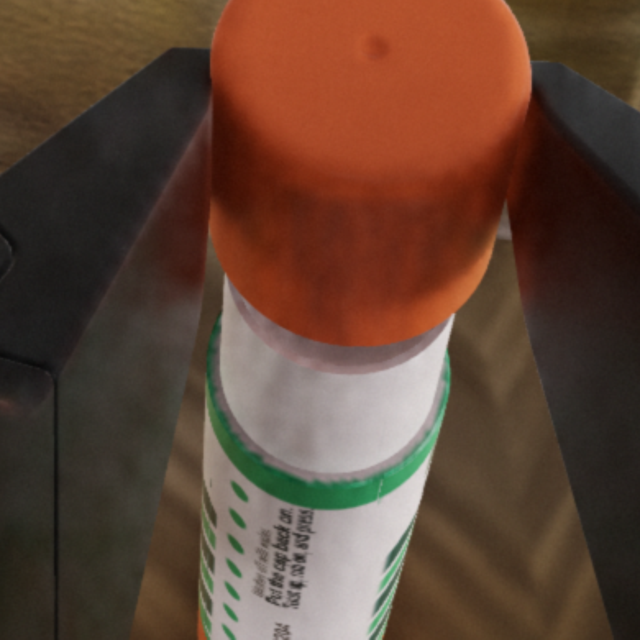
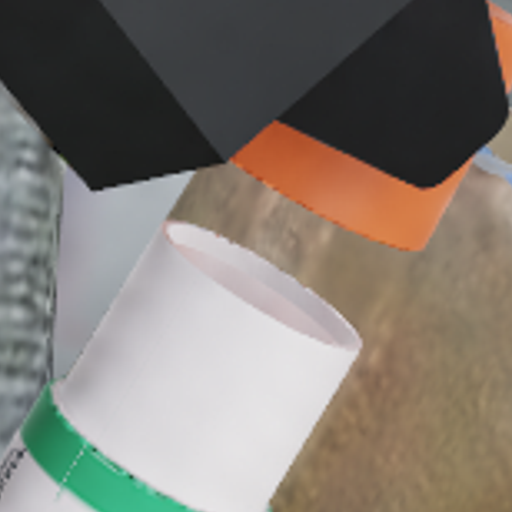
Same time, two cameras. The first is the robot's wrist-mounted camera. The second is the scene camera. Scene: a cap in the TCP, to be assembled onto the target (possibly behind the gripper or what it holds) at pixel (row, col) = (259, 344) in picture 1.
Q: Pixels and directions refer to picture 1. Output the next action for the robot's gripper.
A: Tilt the cap's rear end 2° to the far side, pivoting on its leading end. Move the cap 1.6 mm to the far side. Then push it straight on.
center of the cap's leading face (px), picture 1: (352, 208)
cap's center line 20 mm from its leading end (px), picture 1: (369, 70)
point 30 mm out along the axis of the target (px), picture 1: (374, 54)
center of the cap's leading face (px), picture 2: (306, 183)
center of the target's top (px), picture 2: (262, 283)
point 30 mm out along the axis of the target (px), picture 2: (422, 19)
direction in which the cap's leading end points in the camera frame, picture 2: [-0.48, 0.87, 0.08]
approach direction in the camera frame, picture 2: [-0.52, 0.85, 0.08]
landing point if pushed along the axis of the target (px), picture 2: (248, 277)
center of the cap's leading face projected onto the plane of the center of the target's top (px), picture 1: (342, 274)
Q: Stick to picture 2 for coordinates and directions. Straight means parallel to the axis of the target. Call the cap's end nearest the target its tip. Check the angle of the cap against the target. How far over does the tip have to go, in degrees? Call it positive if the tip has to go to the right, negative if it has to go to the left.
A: -2°
